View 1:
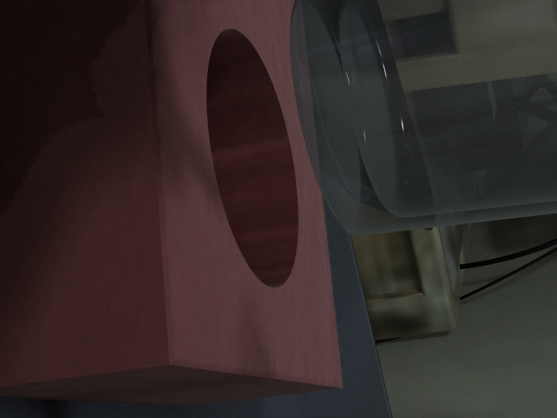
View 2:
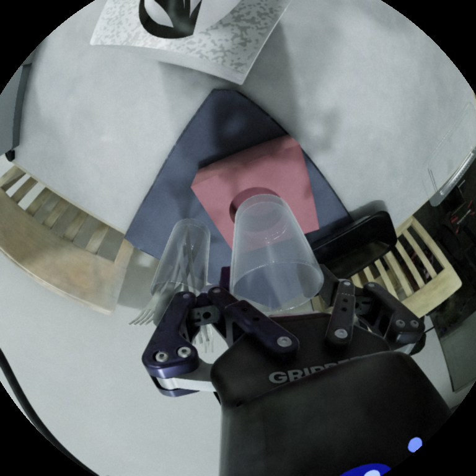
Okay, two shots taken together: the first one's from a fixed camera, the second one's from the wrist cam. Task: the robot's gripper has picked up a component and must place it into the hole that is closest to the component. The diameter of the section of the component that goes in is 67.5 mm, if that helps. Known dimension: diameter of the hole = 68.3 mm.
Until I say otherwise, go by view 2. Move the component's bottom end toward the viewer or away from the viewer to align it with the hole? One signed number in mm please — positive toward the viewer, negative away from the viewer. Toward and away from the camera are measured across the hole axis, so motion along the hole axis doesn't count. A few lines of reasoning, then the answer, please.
View 2: leading end at (263, 217), hole at (256, 211)
View 1: leading end at (328, 113), hole at (257, 158)
Let g be the gap along the axis, d the offset away from view 2's camera, and s the offset to the right in view 2
s ≈ 6.4 mm
In view 2 it looks 8.3 mm out along the axis: 0.58 g + 0.82 d - 0.02 s = 8.3
In view 1 it looks 20.0 mm out along the axis: 0.95 g + 0.26 d + 0.15 s = 20.0
Solving: g = 21.4 mm, d = -4.8 mm
Answer: -4.8
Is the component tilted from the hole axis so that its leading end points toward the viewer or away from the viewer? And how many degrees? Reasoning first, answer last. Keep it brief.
If it were straight, the component would be seen about 37° from end-on
It's seen about 37° from end-on
Its back end leans 37 - 37 = 0°
Answer: 0 deg
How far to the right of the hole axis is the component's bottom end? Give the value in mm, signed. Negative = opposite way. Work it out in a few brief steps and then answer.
Leading end at (263, 217), hole at (256, 211)
Gap along the axis ≈ 21.2 mm
Pushed straight in, it lands at (261, 207)
Its miss has a component of 5.1 px to the right
Scale that way ≈ 0.81 px/mm
Offset = 5.1 / 0.81 = 6.3 mm
Answer: 6.3
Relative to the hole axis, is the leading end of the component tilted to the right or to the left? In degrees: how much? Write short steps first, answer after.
Leading end at (263, 217)
50 mm back along its center line: (269, 248)
If it were straight, that would be at (268, 249)
The difference has a component of 0.8 px to the right
At about 1.05 px/mm, that's 0.8 / 1.05 = 0.8 mm
Its back end leans asin(0.8 / 50) = 1° that way, so its leading end points to the left
Answer: left, 1 deg
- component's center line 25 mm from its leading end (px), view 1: (424, 92)
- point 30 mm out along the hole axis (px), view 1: (368, 137)
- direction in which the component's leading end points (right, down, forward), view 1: [-0.94, 0.18, 0.29]
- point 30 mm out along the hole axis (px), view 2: (259, 226)
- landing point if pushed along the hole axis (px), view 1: (250, 128)
